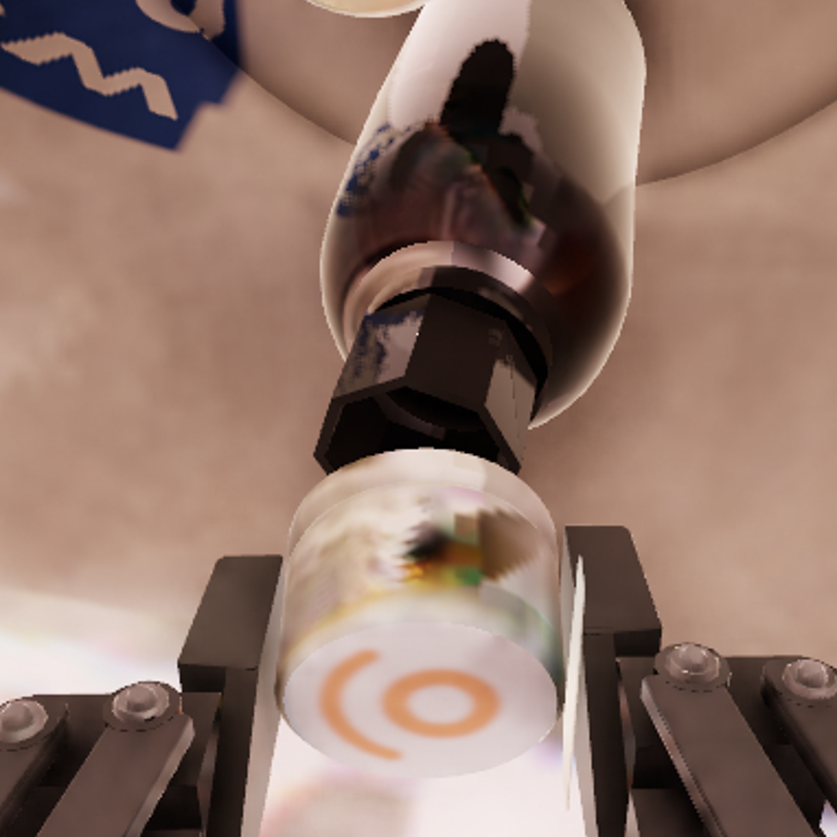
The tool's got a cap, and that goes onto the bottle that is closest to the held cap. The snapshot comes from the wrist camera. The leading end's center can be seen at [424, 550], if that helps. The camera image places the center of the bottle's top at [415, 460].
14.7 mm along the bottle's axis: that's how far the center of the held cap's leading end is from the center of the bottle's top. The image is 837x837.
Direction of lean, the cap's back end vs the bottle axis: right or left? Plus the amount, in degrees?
right, 10°
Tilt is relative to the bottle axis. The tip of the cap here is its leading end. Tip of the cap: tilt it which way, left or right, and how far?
10° to the right
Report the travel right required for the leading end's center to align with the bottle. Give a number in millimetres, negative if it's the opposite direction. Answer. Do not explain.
-4
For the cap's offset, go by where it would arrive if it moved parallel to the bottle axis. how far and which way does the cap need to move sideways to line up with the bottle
4 mm left
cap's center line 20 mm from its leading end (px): [421, 696]
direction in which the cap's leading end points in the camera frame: [-0.03, -0.69, 0.73]
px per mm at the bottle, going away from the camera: 5.8
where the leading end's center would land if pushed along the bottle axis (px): [447, 464]
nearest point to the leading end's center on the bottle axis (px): [390, 545]
